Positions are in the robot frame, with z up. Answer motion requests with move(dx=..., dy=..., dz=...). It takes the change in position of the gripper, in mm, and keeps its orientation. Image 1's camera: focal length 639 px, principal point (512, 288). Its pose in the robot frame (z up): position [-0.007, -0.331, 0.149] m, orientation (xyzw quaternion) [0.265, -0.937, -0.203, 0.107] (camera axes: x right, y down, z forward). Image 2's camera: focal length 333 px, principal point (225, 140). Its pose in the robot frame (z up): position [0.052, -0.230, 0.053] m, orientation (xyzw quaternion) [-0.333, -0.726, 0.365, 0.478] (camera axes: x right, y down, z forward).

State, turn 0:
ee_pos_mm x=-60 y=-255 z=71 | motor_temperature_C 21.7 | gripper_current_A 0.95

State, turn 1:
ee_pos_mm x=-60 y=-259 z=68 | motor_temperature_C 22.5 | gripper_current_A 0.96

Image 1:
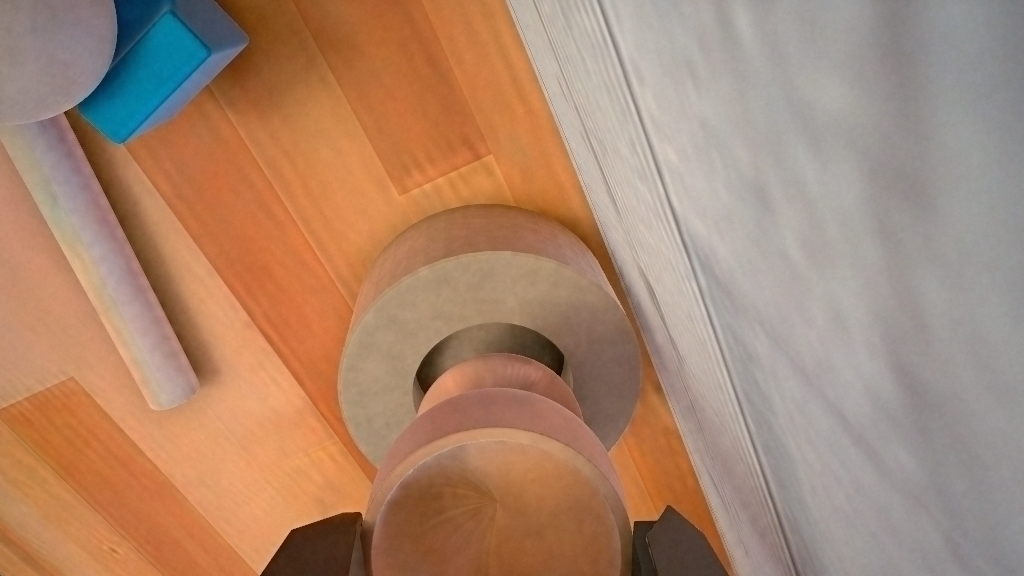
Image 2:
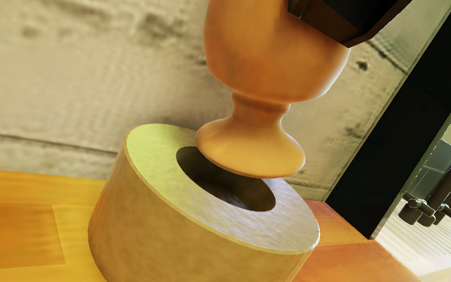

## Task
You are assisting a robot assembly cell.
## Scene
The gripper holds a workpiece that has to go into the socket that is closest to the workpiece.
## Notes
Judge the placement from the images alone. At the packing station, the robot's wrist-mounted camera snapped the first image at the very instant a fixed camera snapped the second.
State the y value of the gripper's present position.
-259

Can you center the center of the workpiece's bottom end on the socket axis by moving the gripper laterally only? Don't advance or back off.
move(dx=2, dy=-2, dz=0)
